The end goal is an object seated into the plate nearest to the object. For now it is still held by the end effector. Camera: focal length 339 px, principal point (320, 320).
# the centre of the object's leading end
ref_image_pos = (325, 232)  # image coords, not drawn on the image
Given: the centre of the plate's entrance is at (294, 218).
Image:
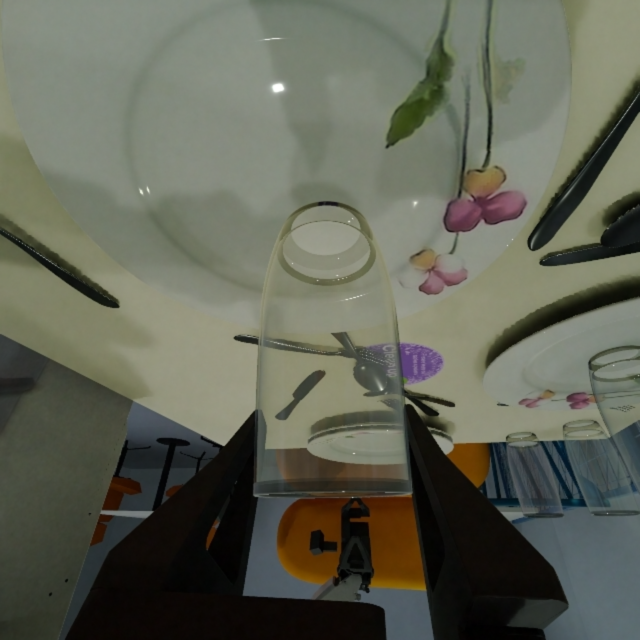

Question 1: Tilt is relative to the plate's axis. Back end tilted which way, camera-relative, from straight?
Away from the camera.
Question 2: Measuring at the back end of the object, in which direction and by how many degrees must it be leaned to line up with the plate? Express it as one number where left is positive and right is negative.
+3°
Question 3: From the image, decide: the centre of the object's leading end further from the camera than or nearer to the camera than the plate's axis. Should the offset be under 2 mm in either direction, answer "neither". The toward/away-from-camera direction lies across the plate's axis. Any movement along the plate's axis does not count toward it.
neither
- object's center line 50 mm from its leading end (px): (327, 305)
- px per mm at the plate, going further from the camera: 1.3
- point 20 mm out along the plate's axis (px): (292, 242)
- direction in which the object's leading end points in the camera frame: [-0.01, -0.87, 0.49]
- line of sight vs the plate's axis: 40°
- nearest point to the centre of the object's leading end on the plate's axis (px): (293, 229)
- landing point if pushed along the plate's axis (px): (326, 222)
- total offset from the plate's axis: 18.6 mm
